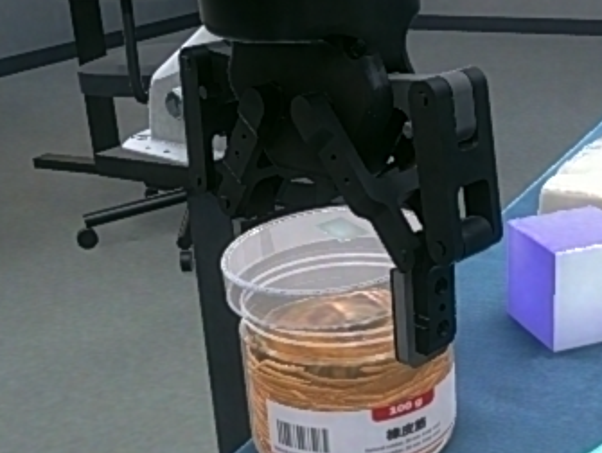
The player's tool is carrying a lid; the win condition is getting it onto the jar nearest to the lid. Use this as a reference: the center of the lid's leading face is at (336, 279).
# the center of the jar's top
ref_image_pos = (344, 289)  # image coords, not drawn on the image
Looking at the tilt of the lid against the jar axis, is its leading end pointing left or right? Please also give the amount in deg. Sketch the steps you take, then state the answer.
Leading end at (336, 279)
10 mm back along its center line: (333, 255)
If it were straight, that would be at (334, 255)
The difference has a component of 1.7 px left
At about 2.67 px/mm, that's 1.7 / 2.67 = 0.6 mm
Its tail end leans asin(0.6 / 10) = 3° that way, so its leading end points right
=> 3° right
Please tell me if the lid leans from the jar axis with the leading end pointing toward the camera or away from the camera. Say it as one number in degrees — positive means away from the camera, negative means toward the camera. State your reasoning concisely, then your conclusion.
Leading end at (336, 279)
10 mm back along its center line: (333, 255)
If it were straight, that would be at (334, 255)
The difference has a component of 0.4 px toward the camera
At about 0.94 px/mm, that's 0.4 / 0.94 = 0.4 mm
Its tail end leans asin(0.4 / 10) = 2° that way, so its leading end points away from the camera
=> 2
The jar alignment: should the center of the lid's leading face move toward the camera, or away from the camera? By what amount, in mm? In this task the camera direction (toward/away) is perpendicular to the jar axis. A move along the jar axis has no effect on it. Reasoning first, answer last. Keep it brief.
Leading end at (336, 279), jar at (344, 289)
Gap along the axis ≈ 4.9 mm
Pushed straight on, it lands at (337, 291)
Its miss has a component of 1.6 px toward the camera
Scale that way ≈ 1.0 px/mm
Offset = 1.6 / 1.0 = 1.6 mm
=> 1.6 mm away
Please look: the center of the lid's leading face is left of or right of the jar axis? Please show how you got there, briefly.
Leading end at (336, 279), jar at (344, 289)
Gap along the axis ≈ 4.9 mm
Pushed straight on, it lands at (337, 291)
Its miss has a component of 7.7 px left
Scale that way ≈ 2.62 px/mm
Offset = 7.7 / 2.62 = 2.9 mm
=> left
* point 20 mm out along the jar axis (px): (341, 240)
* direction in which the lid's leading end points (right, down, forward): [0.09, 0.90, 0.42]
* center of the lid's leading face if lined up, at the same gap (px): (344, 277)
